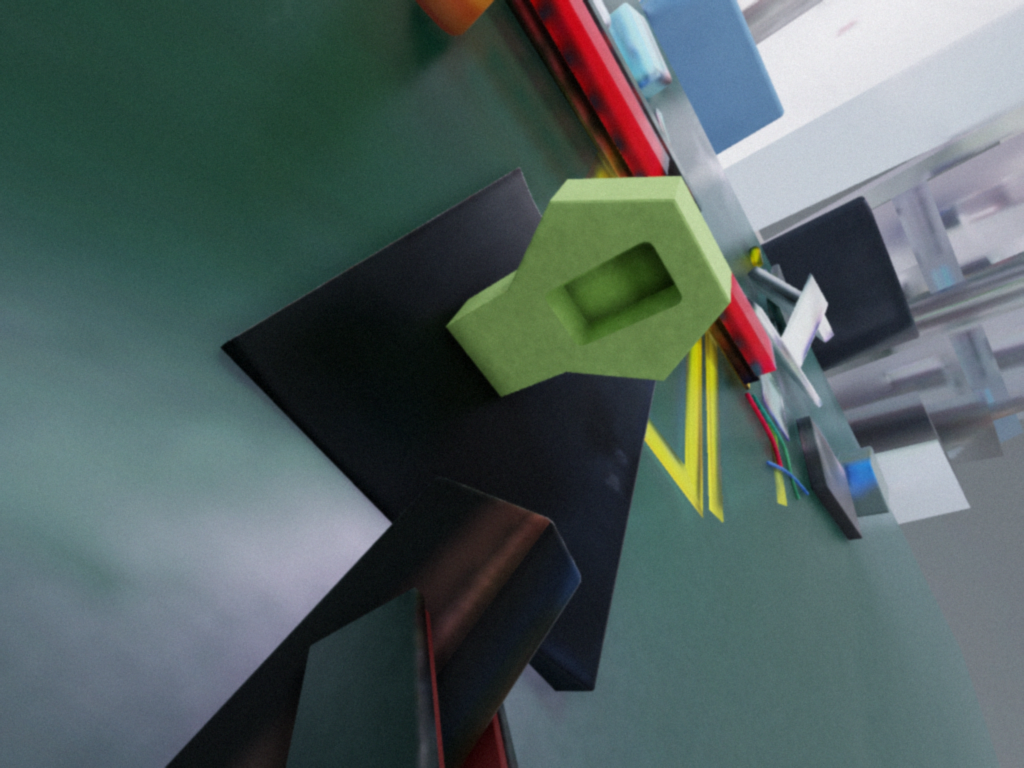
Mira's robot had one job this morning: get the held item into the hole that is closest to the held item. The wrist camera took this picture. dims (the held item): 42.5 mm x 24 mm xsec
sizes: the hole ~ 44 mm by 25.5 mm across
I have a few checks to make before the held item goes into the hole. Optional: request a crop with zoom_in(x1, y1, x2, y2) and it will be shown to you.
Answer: zoom_in(180, 160, 740, 720)
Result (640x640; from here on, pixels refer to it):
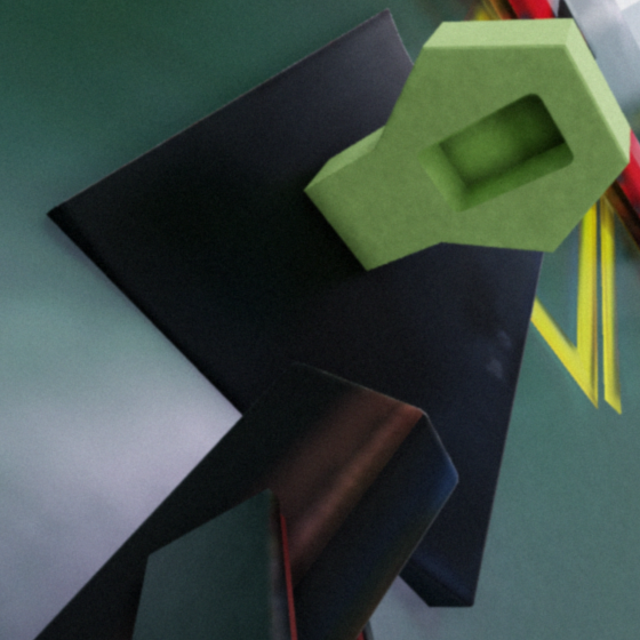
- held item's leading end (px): (374, 413)
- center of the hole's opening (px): (492, 157)
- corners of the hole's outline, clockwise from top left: (413, 154), (536, 89), (577, 161), (455, 214)
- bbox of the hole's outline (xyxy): [413, 89, 577, 214]
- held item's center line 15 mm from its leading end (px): (332, 466)
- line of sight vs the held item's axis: 71 deg
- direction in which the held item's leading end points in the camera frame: [0.60, -0.63, 0.50]
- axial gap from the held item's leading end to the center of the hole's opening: 89.2 mm
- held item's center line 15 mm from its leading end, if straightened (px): (350, 469)
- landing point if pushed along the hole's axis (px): (461, 206)
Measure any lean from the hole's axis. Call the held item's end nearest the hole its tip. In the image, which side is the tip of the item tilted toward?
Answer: Right
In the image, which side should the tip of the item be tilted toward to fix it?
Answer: Left
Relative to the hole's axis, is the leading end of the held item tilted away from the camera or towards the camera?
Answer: towards
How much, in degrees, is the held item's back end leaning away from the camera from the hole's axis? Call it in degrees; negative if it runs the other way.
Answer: 15
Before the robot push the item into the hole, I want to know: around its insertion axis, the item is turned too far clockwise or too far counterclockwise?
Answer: Too far clockwise
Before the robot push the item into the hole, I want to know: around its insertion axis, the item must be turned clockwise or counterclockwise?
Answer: Counterclockwise
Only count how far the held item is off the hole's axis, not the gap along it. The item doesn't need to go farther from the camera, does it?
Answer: No, it doesn't.
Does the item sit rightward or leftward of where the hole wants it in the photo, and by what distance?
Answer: Leftward, 3.2 mm
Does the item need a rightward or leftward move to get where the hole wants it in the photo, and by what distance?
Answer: Rightward, 3.2 mm
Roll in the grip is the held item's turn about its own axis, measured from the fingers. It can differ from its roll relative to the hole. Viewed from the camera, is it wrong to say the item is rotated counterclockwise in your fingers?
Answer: Yes
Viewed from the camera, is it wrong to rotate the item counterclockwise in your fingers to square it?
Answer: No
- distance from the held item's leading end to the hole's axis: 21.5 mm
